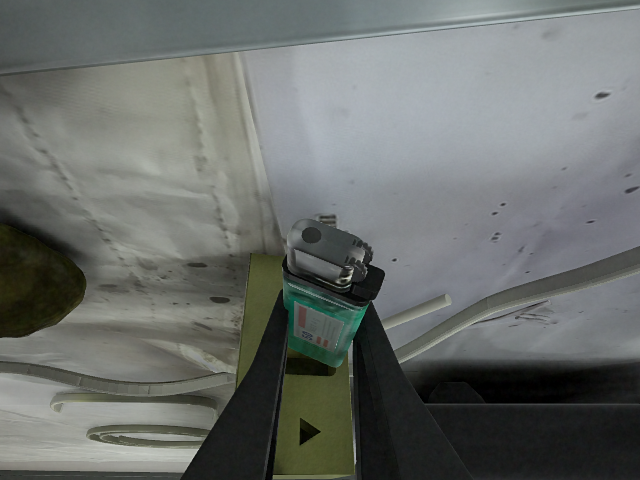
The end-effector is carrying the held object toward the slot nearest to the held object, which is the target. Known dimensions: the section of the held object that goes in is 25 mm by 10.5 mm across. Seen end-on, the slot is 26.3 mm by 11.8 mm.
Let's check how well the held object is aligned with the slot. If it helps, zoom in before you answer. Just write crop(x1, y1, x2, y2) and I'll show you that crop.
crop(250, 240, 460, 450)
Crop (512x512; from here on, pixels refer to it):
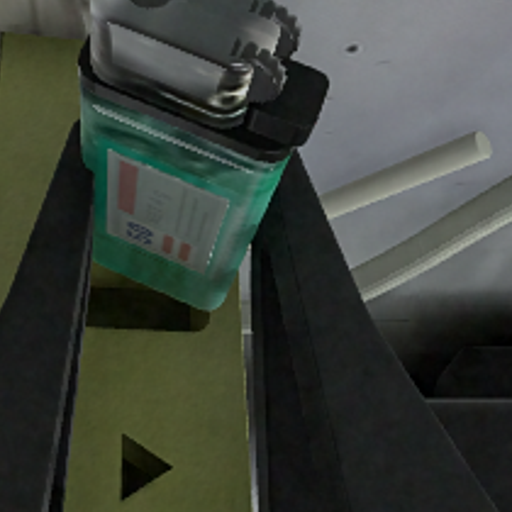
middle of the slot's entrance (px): [139, 296]
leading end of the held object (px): [160, 259]
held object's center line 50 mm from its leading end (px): [183, 137]
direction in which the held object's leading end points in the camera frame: [-0.07, 0.54, 0.84]
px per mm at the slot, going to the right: 5.4
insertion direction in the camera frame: [-0.22, 0.56, 0.80]
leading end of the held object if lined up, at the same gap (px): [157, 269]
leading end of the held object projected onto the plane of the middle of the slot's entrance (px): [142, 286]
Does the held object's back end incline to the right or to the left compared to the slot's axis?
left
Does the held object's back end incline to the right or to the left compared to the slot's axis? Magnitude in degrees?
left, 9°
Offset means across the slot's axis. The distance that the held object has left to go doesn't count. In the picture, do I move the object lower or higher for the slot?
Move it lower in the picture.
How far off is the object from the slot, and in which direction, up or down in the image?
1.9 mm up
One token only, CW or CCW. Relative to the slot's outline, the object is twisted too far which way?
CW
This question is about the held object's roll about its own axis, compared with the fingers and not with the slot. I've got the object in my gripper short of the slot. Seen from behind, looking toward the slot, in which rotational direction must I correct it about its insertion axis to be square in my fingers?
Counter-clockwise
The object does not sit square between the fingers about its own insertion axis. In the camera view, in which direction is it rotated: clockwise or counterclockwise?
Clockwise
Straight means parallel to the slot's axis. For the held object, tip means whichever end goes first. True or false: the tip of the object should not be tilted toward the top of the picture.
True
